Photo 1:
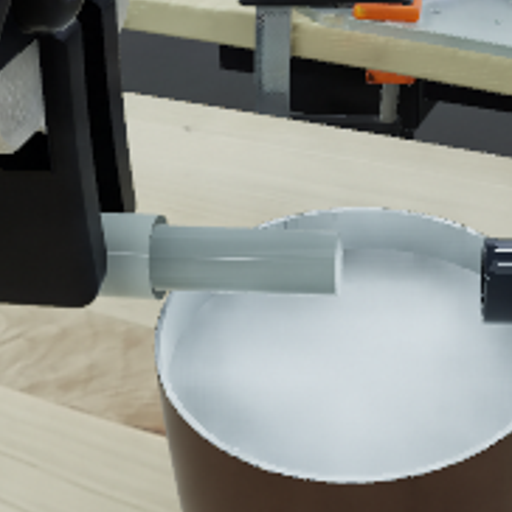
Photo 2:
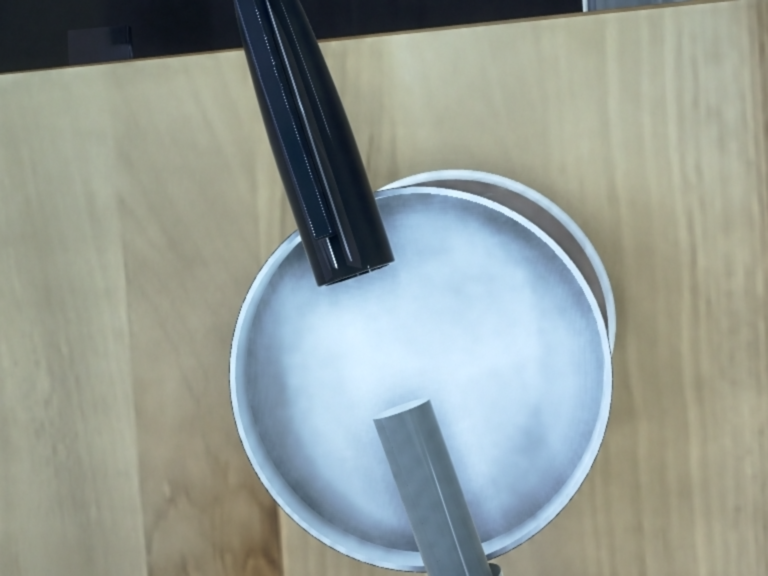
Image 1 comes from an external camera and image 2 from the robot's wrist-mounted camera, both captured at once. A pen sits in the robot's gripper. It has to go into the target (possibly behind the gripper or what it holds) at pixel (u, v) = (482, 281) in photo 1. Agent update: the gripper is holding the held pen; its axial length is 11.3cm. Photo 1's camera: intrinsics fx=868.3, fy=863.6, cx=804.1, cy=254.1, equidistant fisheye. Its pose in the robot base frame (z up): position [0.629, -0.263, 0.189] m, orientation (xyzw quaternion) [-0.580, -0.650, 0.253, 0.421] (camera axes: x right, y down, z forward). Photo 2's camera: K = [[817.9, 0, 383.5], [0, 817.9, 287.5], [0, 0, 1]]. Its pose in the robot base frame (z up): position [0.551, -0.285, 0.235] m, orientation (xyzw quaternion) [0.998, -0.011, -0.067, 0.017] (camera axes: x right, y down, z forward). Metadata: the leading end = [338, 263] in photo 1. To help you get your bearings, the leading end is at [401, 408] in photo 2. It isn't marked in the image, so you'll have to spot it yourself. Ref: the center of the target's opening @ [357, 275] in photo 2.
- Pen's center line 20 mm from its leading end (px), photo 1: [203, 258]
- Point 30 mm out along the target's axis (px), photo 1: [277, 274]
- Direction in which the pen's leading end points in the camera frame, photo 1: [0.90, 0.03, 0.43]
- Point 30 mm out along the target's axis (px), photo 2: [420, 464]
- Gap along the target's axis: 21 mm
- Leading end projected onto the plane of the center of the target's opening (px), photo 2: [356, 274]
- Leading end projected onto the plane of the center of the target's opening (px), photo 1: [483, 268]
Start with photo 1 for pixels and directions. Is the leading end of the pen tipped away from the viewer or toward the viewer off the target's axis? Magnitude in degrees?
Away, 1 deg
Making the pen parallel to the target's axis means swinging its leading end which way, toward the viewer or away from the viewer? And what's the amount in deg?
Toward, 1 deg
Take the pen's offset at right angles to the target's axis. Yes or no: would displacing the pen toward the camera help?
No
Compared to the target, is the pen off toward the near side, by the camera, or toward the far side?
Toward the near side, 2 mm.
